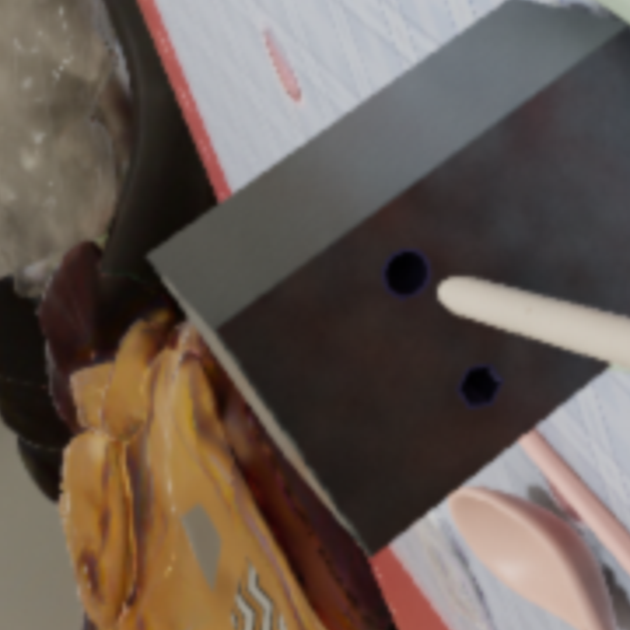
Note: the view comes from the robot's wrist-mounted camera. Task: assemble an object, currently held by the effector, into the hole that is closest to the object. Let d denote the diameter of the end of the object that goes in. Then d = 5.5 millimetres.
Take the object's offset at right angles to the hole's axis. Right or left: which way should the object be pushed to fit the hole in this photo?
It should be pushed to the right.

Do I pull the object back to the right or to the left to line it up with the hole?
right

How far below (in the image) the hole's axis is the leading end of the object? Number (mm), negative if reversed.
-3

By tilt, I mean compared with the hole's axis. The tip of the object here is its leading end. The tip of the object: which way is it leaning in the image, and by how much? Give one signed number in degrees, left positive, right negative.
12°

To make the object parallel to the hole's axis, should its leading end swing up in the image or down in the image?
Up

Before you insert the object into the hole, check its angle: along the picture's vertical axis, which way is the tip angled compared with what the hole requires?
Down

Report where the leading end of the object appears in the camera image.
(442, 289)

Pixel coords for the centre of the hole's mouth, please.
(406, 273)

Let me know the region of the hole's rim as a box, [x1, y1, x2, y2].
[385, 252, 426, 294]

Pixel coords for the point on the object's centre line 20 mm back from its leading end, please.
(522, 312)

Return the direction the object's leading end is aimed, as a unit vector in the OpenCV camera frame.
[-0.59, 0.00, 0.81]

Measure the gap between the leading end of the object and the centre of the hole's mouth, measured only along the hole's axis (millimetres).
24

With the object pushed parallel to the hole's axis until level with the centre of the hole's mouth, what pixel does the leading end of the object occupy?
(391, 254)

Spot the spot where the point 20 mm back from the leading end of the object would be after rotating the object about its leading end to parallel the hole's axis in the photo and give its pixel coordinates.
(493, 324)
